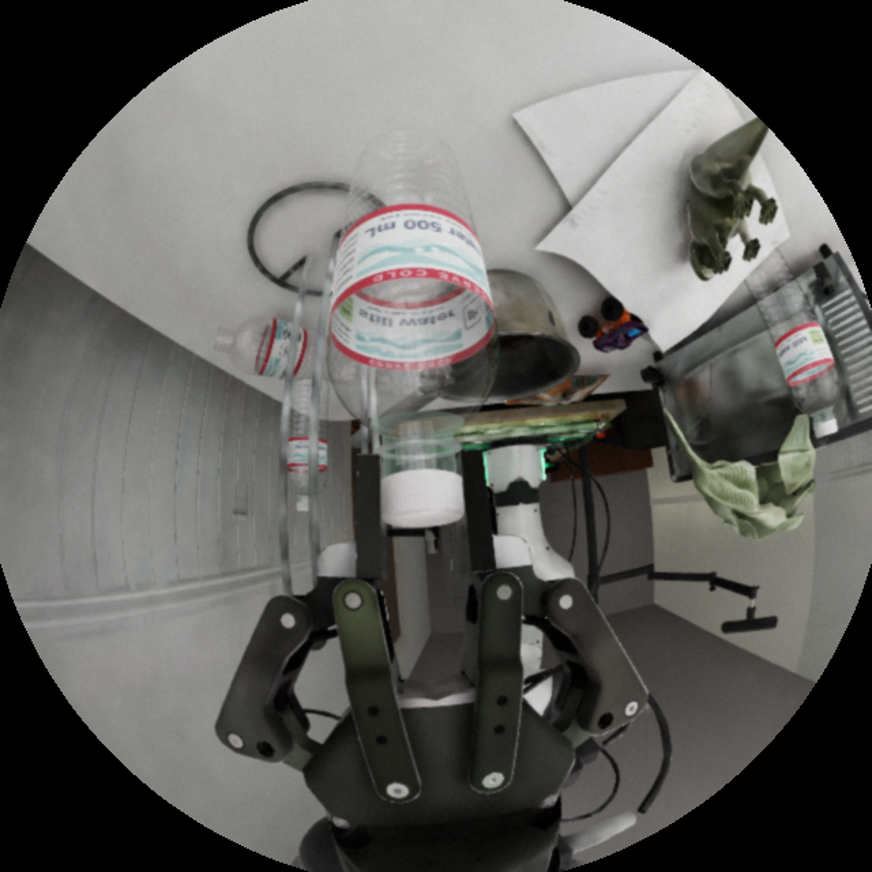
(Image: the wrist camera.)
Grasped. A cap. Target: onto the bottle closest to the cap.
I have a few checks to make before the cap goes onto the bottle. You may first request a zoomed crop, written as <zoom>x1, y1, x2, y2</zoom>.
<zoom>300, 400, 470, 570</zoom>
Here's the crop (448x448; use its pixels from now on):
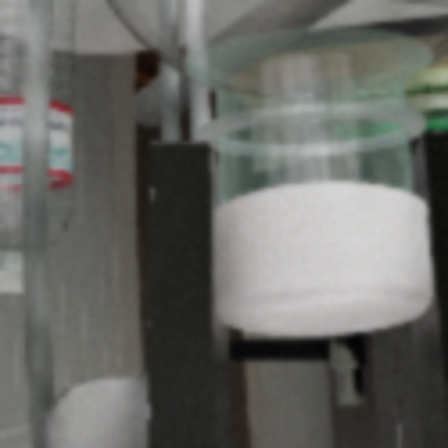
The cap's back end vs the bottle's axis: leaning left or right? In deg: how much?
0 degrees
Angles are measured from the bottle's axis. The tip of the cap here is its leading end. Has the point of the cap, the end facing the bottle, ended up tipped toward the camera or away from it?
Away from it
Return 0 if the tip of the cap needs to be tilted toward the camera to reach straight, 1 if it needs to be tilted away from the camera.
0
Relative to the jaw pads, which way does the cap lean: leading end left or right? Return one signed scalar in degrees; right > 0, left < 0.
0
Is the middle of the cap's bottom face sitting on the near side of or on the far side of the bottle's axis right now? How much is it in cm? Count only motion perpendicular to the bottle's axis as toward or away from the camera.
Can't tell exactly from this view: somewhere between 0.80 cm to the near side and 0.30 cm to the far side. I'd look again from closer, or from another side.
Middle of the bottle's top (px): (313, 139)
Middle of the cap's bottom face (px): (319, 224)
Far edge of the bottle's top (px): (314, 158)
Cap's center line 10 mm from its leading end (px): (324, 304)
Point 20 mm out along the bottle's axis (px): (322, 302)
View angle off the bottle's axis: 79 degrees
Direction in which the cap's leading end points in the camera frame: [-0.07, -0.88, 0.47]
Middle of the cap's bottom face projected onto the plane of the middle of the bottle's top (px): (314, 139)
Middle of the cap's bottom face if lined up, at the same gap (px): (318, 225)
